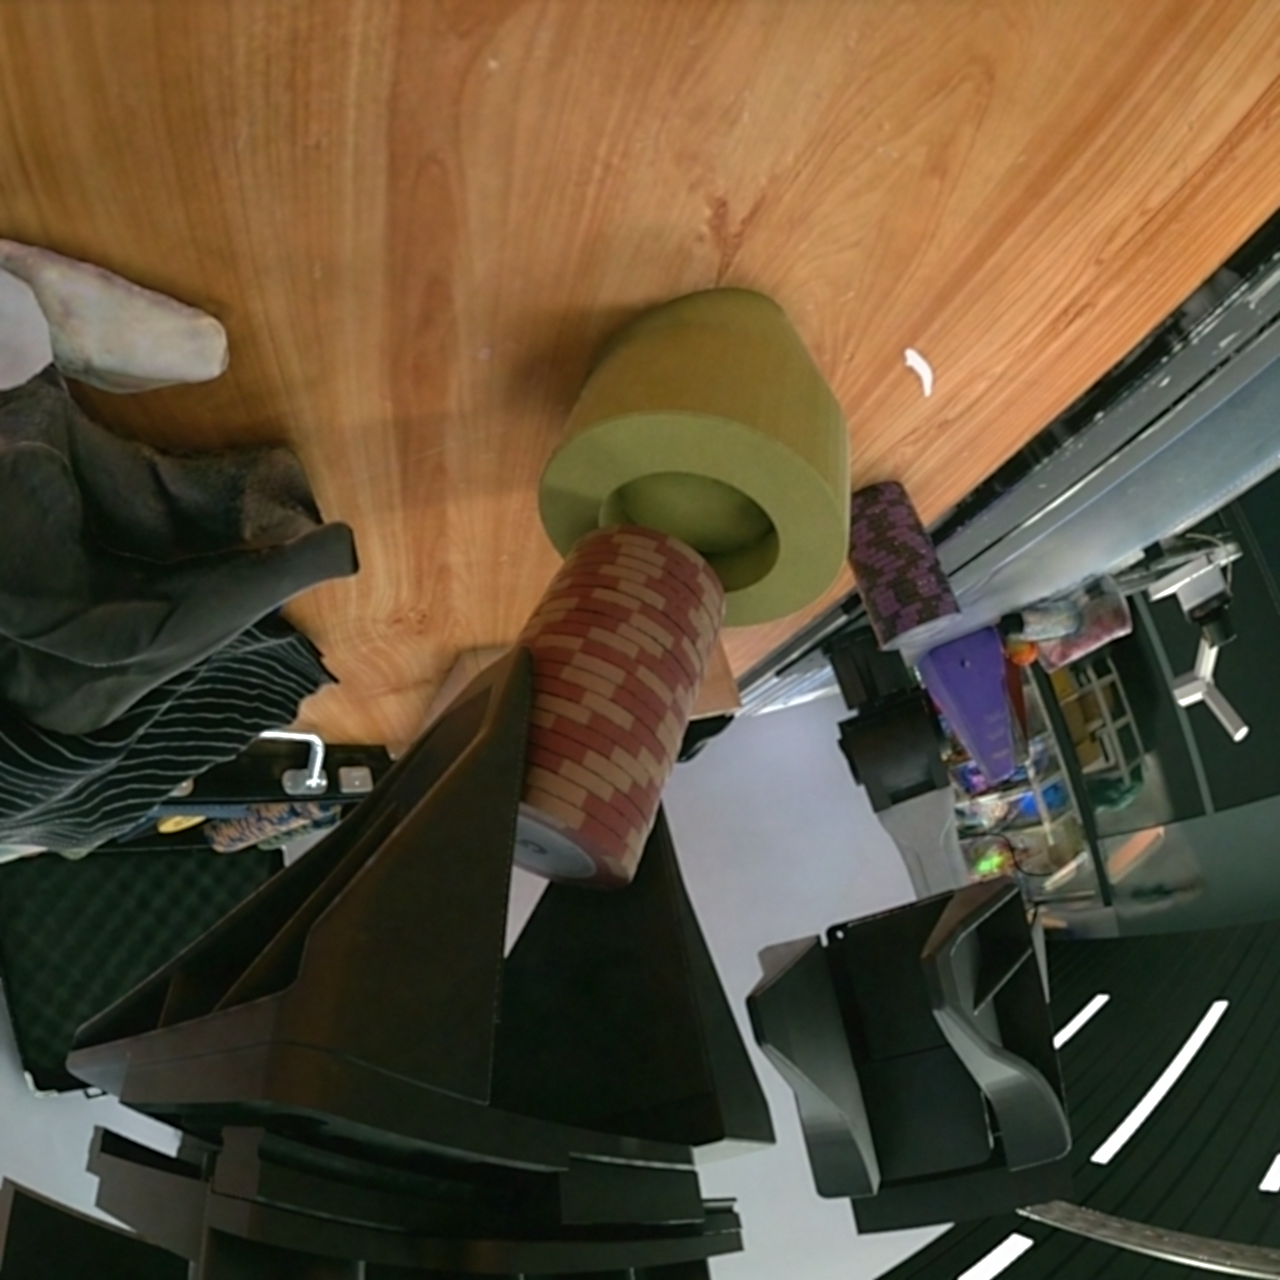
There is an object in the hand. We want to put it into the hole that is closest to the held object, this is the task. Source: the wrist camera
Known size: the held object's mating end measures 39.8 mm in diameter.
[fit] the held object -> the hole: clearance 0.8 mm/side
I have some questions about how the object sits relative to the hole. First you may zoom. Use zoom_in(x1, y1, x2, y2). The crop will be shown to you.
zoom_in(430, 300, 1090, 960)
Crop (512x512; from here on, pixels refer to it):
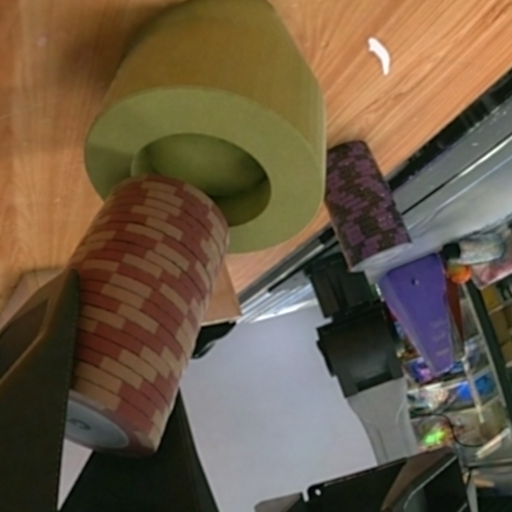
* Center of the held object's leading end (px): (165, 225)
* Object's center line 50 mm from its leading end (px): (101, 364)
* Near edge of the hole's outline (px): (215, 136)
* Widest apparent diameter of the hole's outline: 143 px
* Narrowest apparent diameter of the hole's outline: 92 px
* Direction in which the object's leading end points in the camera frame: [0.32, -0.73, 0.61]
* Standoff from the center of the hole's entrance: 7.0 mm
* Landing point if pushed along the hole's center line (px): (171, 207)
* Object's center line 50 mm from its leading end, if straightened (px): (121, 380)
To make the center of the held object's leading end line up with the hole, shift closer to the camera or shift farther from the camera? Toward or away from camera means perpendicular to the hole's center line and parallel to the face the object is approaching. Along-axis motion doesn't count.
Closer
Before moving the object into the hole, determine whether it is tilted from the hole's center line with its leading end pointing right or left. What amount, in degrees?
Right, 6.6 degrees
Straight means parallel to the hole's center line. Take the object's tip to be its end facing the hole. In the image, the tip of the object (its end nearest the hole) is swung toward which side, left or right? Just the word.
right
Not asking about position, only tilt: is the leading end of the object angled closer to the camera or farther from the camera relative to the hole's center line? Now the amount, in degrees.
Farther, 7.7 degrees
